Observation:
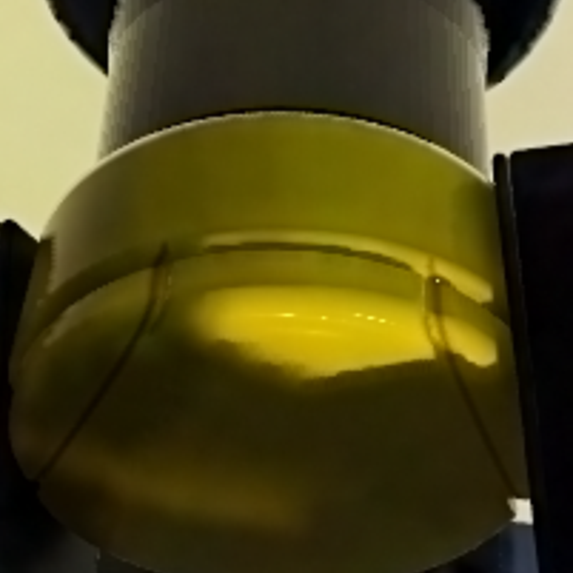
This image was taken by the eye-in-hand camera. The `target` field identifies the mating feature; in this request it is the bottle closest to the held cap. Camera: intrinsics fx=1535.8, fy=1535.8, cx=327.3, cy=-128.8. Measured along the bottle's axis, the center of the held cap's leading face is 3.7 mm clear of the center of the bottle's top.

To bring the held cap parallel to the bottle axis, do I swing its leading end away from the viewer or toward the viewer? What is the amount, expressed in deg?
Toward, 7°
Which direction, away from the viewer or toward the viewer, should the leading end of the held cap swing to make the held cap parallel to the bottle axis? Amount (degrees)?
Toward, 7°
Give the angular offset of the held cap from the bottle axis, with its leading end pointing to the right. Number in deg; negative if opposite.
-1
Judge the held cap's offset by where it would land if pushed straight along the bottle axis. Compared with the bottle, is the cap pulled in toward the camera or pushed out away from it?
Pushed out
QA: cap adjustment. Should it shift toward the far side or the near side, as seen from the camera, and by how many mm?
Near side, 2.1 mm
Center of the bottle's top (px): [290, 228]
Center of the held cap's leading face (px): [286, 282]
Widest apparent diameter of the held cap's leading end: 500 px
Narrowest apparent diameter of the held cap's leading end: 309 px
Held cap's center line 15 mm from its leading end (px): [280, 453]
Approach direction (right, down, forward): [0.03, -0.71, 0.70]
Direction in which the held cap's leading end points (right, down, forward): [0.01, -0.62, 0.78]
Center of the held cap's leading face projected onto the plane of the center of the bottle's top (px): [288, 242]
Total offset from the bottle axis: 2.1 mm
